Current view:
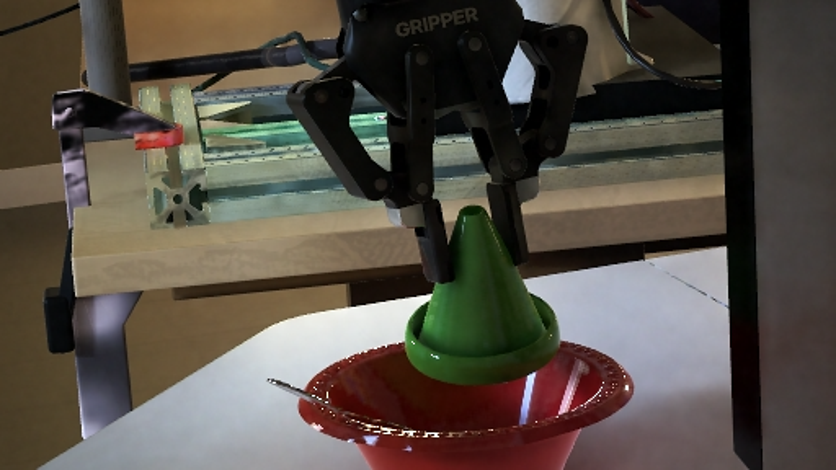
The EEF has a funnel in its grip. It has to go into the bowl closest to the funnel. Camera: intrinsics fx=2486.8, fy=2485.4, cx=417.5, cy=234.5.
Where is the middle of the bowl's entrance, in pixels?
(464, 382)
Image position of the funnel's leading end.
(483, 346)
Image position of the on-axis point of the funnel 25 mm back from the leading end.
(479, 298)
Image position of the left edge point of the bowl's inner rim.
(315, 390)
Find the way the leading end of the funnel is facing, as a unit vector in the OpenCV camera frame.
[0.07, 0.88, 0.48]
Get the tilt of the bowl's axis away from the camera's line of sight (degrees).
71
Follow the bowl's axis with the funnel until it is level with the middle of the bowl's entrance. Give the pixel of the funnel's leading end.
(484, 371)
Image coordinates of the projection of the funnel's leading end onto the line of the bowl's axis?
(463, 356)
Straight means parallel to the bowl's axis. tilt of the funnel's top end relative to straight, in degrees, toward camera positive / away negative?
+13°
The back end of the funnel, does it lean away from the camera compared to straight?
No
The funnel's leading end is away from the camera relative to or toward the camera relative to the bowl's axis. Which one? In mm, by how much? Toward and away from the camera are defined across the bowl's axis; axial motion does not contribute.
Can't tell exactly from this view: somewhere between 7.0 mm away and 17.0 mm away. A closer look or another angle would help.
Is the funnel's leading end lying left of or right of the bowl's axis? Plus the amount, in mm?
9.2 mm right
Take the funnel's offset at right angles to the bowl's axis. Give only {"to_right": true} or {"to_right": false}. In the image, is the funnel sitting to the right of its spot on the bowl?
{"to_right": true}
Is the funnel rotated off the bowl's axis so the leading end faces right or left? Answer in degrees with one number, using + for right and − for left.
1
